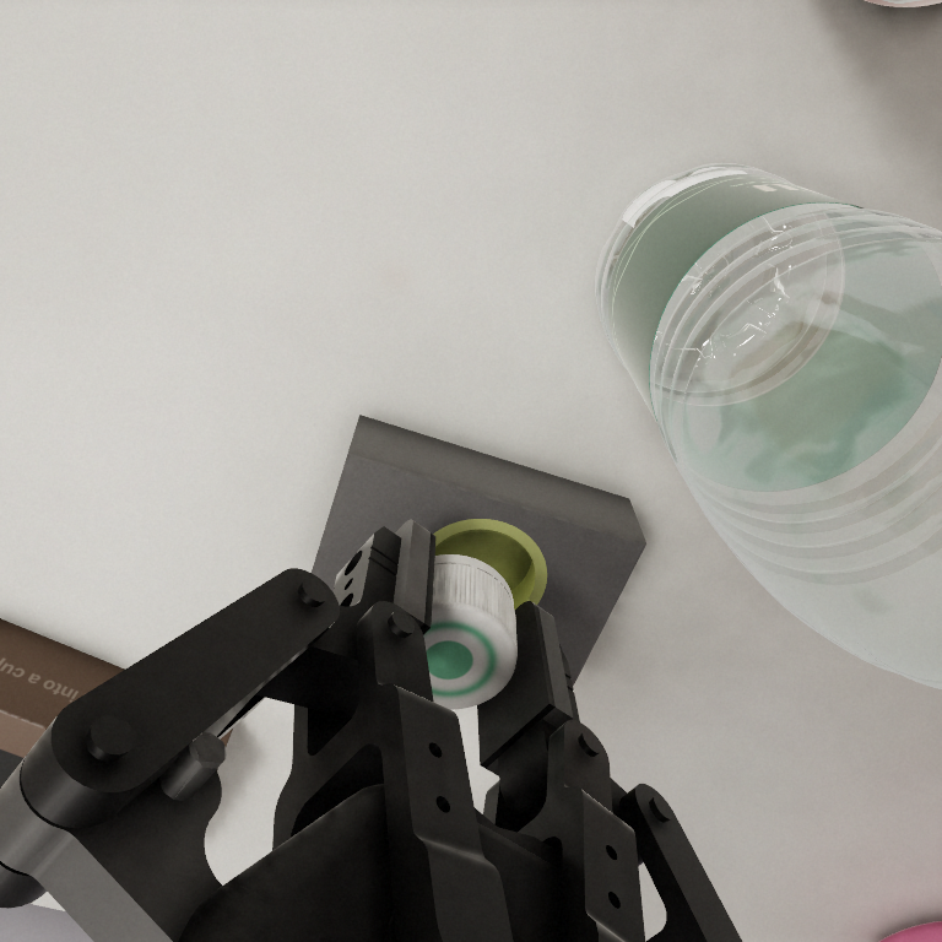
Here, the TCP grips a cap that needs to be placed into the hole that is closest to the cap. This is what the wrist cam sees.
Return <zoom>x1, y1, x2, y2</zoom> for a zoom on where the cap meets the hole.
<zoom>210, 340, 600, 730</zoom>
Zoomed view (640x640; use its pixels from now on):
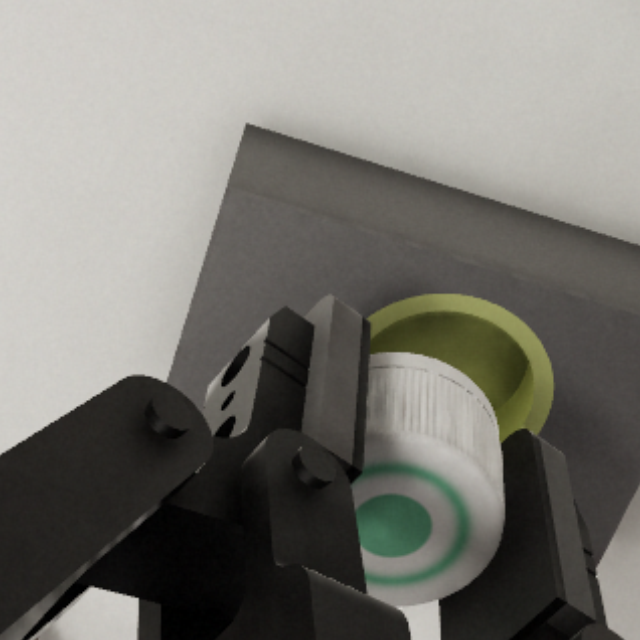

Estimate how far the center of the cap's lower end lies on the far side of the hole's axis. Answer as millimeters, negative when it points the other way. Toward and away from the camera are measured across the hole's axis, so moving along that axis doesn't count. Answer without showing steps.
-16

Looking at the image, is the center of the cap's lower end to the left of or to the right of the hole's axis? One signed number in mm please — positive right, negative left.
-7

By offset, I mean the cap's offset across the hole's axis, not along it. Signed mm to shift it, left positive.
-7 mm
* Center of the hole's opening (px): (442, 390)
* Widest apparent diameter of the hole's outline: 184 px
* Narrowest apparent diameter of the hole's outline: 153 px
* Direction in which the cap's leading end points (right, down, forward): [0.00, -0.45, 0.89]
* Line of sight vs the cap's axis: 36°
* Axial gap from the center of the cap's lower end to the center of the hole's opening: 35 mm
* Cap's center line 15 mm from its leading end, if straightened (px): (393, 503)
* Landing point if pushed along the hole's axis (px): (399, 314)
